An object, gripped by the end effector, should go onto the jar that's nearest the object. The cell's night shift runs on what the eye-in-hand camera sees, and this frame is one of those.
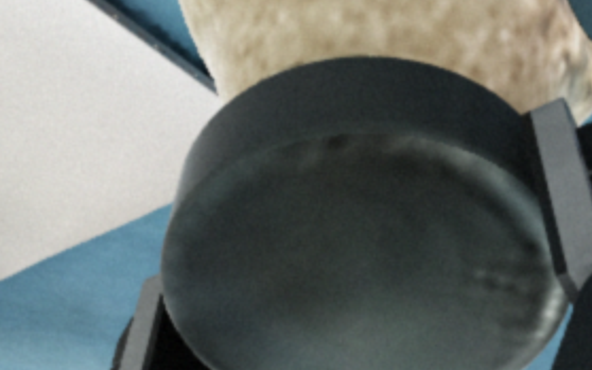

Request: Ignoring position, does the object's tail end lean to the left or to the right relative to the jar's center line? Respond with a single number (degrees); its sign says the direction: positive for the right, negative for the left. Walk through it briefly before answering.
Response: Leading end at [368, 221]
10 mm back along its center line: [368, 261]
If it were straight, that would be at [360, 272]
The difference has a component of 6.2 px to the right
At about 5.98 px/mm, that's 6.2 / 5.98 = 1.0 mm
Its tail end leans asin(1.0 / 10) = 6° that way, so its leading end points to the left
Answer: +6

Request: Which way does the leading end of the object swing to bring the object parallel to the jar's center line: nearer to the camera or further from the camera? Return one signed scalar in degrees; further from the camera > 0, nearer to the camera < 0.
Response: -18

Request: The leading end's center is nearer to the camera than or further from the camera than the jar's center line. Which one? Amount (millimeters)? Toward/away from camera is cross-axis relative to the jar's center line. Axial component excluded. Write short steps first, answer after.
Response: Leading end at [368, 221], jar at [379, 157]
Gap along the axis ≈ 13.5 mm
Pushed straight on, it lands at [378, 158]
Its miss has a component of 1.0 px further from the camera
Scale that way ≈ 3.19 px/mm
Offset = 1.0 / 3.19 = 0.3 mm
Answer: Further, 0.3 mm

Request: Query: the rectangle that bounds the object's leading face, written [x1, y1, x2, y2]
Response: [177, 54, 557, 344]

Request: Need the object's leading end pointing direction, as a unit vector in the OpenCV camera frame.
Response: [-0.01, -0.69, 0.72]

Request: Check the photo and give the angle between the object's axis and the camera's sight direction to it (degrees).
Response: 41°

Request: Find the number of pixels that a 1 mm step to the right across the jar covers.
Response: 5.5
